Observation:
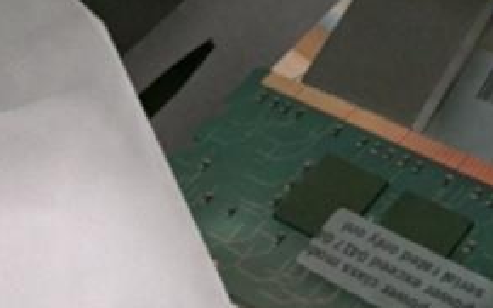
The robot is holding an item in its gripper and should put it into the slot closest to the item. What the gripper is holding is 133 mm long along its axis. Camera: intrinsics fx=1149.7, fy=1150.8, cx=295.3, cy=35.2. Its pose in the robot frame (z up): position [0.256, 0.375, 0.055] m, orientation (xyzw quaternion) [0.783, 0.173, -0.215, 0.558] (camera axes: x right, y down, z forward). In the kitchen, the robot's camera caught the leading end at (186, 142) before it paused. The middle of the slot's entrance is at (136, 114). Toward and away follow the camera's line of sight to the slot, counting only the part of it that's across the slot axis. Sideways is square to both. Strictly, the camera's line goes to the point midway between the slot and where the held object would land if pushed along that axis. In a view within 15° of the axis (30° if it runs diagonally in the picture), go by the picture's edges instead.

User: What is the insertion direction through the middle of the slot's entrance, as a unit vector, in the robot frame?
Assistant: [-0.86, -0.52, 0.00]

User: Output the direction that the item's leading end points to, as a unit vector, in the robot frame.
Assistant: [-0.88, -0.47, 0.00]

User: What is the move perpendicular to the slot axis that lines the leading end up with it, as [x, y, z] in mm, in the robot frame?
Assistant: [0.0, 0.1, -0.4]

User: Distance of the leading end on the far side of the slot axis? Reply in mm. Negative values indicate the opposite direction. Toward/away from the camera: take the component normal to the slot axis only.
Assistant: 0.0

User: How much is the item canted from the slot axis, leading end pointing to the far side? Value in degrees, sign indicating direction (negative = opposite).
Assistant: -3

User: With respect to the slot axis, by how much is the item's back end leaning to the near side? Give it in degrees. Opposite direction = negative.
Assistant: -3
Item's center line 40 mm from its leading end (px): (439, 270)
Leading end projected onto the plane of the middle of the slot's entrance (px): (134, 117)
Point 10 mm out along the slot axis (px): (186, 138)
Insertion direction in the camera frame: [-0.74, -0.27, 0.61]
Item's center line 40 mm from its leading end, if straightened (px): (434, 262)
